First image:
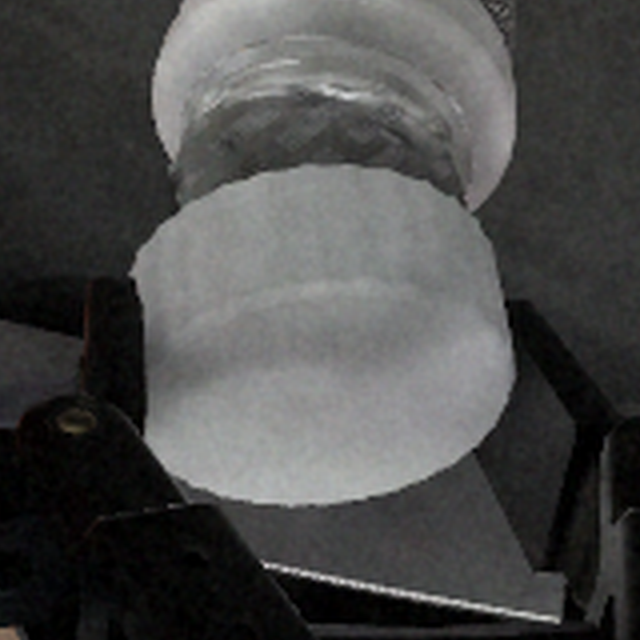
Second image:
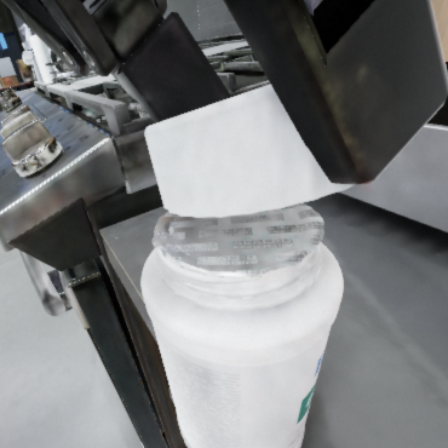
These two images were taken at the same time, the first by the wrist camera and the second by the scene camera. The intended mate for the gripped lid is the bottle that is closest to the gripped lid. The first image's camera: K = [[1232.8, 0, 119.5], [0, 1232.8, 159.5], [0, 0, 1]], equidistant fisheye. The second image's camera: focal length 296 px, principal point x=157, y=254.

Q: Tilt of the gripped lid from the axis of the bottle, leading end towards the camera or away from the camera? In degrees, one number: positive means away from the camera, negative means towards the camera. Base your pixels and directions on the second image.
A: -10
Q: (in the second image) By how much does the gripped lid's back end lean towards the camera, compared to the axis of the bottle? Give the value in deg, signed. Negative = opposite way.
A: -10
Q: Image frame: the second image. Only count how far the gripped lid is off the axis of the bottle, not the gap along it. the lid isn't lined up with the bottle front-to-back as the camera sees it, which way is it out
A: back, away from the camera
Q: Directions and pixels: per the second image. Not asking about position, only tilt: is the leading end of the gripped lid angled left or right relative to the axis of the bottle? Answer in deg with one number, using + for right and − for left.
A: 11
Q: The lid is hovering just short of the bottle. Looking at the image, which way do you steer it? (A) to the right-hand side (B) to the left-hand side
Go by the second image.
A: B
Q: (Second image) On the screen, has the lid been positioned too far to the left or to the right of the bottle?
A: It has been positioned too far to the right.
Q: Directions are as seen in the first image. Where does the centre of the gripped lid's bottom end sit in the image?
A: x=311, y=296
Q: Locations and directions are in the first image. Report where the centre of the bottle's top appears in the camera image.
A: x=315, y=199
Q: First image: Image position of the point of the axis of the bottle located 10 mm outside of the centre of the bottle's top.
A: x=304, y=255
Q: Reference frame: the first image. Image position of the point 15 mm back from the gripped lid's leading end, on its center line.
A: x=321, y=385
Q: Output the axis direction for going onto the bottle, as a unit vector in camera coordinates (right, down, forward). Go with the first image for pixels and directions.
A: [0.25, -0.70, 0.67]
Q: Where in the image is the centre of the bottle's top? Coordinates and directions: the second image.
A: x=231, y=221
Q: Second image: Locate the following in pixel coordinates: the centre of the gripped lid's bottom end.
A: x=262, y=176
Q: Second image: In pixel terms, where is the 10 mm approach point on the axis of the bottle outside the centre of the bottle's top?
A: x=231, y=184
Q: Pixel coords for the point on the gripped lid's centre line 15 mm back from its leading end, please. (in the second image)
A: x=252, y=112
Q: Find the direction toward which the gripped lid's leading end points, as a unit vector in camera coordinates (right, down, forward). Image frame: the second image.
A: [0.29, 0.87, 0.39]
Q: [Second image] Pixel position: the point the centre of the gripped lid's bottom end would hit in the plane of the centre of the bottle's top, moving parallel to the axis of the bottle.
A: x=261, y=204
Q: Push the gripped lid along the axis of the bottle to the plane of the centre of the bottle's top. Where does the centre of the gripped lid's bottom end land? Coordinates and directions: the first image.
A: x=319, y=253
